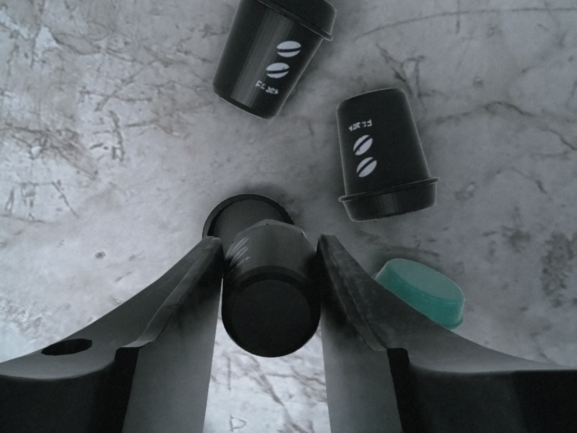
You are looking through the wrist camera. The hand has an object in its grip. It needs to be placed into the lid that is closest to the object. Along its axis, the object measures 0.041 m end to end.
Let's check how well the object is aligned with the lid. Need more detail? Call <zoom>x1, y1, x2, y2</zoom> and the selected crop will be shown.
<zoom>180, 160, 380, 360</zoom>
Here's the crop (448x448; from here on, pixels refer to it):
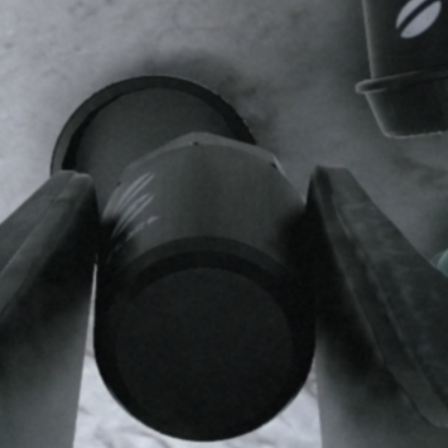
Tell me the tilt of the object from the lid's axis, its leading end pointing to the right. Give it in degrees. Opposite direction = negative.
0
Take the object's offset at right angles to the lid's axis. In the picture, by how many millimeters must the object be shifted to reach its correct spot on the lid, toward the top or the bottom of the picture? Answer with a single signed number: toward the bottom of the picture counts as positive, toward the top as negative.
-1.2 mm
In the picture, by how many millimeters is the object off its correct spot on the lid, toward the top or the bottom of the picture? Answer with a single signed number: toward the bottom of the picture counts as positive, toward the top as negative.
+1.2 mm
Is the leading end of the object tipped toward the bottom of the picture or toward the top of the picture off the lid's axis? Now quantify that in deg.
up, 3°
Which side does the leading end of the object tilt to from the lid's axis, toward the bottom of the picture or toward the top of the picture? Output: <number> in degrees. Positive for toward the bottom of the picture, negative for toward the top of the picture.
-3
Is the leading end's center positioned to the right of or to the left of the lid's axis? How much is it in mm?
right, 8.8 mm
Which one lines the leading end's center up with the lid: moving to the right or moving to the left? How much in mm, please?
left, 8.8 mm
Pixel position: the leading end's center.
(206, 229)
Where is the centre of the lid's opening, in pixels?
(156, 181)
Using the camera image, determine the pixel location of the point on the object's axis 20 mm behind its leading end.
(205, 280)
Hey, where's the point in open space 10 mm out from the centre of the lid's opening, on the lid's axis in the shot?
(153, 196)
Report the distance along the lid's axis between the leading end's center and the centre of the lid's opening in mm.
Hard to tell when looking along the axis: roughly 13 to 33 mm. A look from the side would help.
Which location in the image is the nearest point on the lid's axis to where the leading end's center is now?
(147, 222)
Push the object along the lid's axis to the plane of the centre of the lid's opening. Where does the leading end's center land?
(208, 187)
